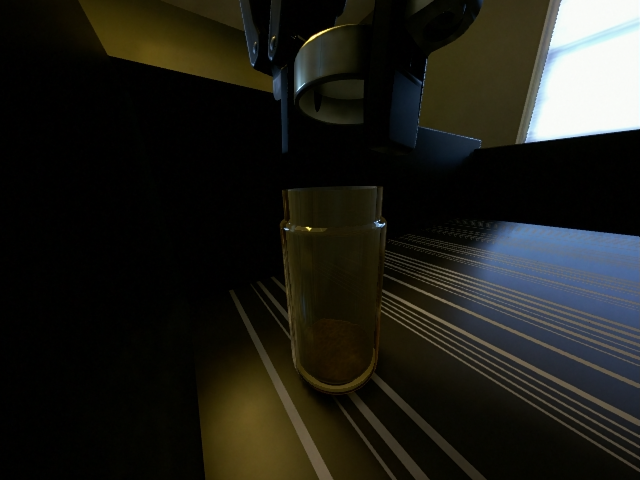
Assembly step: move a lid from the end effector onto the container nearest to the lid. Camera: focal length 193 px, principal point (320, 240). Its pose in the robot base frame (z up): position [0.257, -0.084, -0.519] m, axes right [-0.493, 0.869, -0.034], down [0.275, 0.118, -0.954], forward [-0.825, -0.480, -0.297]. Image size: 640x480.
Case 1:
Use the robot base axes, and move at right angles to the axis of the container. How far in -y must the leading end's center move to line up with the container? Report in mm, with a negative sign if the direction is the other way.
1.4
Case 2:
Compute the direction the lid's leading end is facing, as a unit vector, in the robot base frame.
[0.10, -0.03, -1.00]
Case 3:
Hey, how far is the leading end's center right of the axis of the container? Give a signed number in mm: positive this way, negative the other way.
6.9
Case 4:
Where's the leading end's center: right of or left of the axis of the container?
Right
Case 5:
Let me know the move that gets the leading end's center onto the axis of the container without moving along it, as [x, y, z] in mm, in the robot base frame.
[13.8, -1.4, 0.0]
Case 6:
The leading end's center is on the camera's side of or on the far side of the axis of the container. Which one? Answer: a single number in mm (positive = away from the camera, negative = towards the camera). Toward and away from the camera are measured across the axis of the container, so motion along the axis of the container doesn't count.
12.1
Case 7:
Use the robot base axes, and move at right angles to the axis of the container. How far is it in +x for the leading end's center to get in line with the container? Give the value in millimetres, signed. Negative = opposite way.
13.8
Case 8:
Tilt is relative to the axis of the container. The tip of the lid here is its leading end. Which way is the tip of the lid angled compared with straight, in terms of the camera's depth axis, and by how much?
Toward the camera, 4°
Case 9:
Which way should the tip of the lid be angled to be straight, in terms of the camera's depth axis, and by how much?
Away from the camera, 4°
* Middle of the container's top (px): (332, 216)
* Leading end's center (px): (348, 108)
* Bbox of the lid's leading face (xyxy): [294, 75, 408, 126]
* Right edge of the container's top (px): (384, 215)
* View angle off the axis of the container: 80 degrees
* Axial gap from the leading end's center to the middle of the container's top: 42.0 mm
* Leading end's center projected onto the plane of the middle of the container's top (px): (348, 211)
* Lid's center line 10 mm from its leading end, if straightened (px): (349, 78)
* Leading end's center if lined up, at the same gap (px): (330, 97)
